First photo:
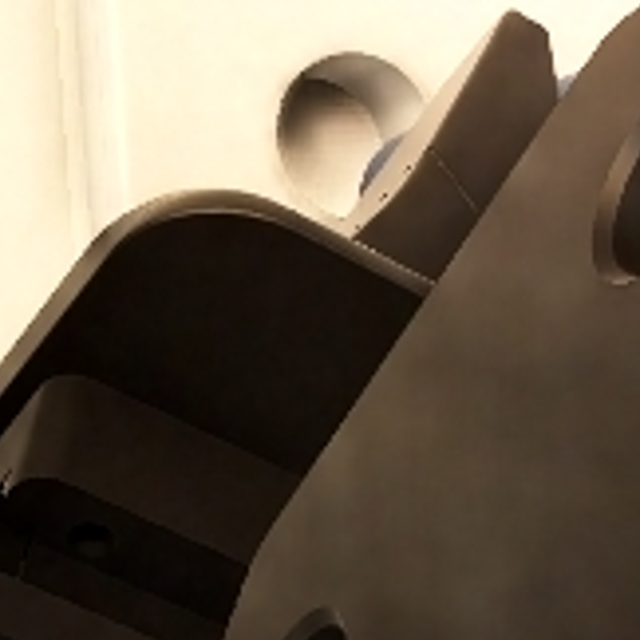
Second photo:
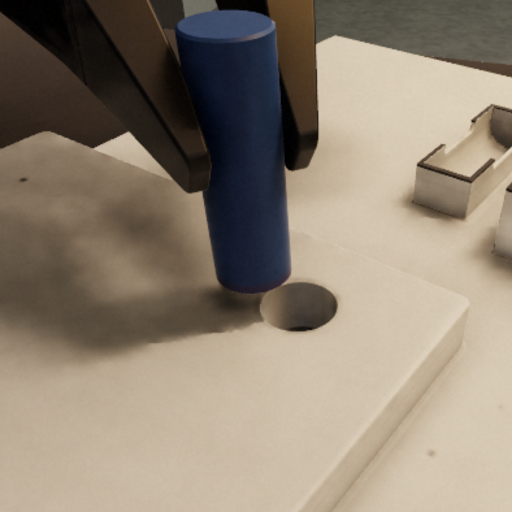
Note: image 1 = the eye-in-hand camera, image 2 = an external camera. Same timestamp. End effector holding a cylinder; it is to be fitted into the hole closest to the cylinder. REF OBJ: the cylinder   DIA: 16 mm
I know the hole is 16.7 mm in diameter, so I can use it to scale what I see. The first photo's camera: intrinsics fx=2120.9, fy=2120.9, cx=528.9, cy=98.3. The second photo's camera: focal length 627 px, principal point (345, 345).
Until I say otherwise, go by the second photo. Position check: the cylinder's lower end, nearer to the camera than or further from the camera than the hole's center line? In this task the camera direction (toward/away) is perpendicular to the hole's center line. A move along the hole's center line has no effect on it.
Further
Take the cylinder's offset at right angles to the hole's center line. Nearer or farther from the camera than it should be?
farther
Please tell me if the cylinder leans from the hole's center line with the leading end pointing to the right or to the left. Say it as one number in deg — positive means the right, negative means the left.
1
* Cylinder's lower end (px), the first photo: (432, 209)
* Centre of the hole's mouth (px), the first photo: (357, 135)
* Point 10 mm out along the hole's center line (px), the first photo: (396, 119)
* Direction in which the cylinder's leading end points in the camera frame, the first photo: [-0.44, 0.15, 0.88]
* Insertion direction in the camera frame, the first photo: [-0.44, 0.17, 0.88]
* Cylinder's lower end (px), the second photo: (254, 272)
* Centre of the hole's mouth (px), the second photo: (298, 305)
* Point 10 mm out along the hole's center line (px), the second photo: (297, 268)
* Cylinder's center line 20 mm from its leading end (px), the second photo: (244, 187)
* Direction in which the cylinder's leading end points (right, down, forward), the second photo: [0.00, 0.73, 0.68]
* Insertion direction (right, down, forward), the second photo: [-0.02, 0.73, 0.69]
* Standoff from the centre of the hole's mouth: 7.8 mm
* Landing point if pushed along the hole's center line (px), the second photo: (257, 300)
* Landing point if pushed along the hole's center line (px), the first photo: (401, 218)
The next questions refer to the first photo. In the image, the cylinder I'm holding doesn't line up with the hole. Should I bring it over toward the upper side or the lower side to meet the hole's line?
upper
